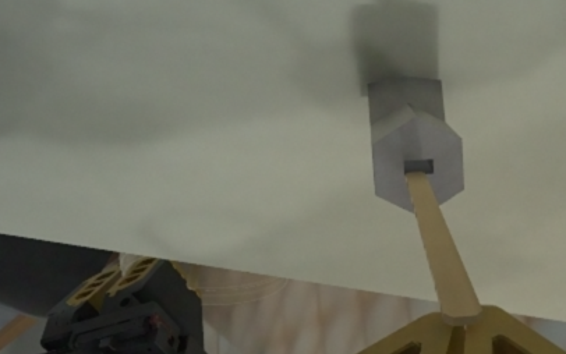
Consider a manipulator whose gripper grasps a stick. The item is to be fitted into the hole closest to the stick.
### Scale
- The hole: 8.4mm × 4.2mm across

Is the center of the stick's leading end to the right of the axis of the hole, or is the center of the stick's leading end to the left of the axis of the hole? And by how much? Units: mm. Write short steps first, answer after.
Leading end at [414, 174], hole at [418, 167]
Gap along the axis ≈ 1.4 mm
Pushed straight in, it lands at [414, 173]
Its miss has a component of 4.2 px left
Scale that way ≈ 3.52 px/mm
Offset = 4.2 / 3.52 = 1.2 mm
Final answer: left, 1.2 mm

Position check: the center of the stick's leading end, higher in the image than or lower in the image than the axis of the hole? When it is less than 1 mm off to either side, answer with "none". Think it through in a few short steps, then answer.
Leading end at [414, 174], hole at [418, 167]
Gap along the axis ≈ 1.4 mm
Pushed straight in, it lands at [414, 173]
Its miss has a component of 6.4 px toward the bottom of the picture
Scale that way ≈ 3.49 px/mm
Offset = 6.4 / 3.49 = 1.8 mm
Final answer: lower

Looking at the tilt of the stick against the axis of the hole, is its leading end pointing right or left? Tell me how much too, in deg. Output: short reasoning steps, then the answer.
Leading end at [414, 174]
50 mm back along its center line: [425, 205]
If it were straight, that would be at [426, 205]
The difference has a component of 1.4 px left
At about 4.34 px/mm, that's 1.4 / 4.34 = 0.3 mm
Its rear end leans asin(0.3 / 50) = 0° that way
Final answer: 0°
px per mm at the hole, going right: 3.5
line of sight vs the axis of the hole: 8°
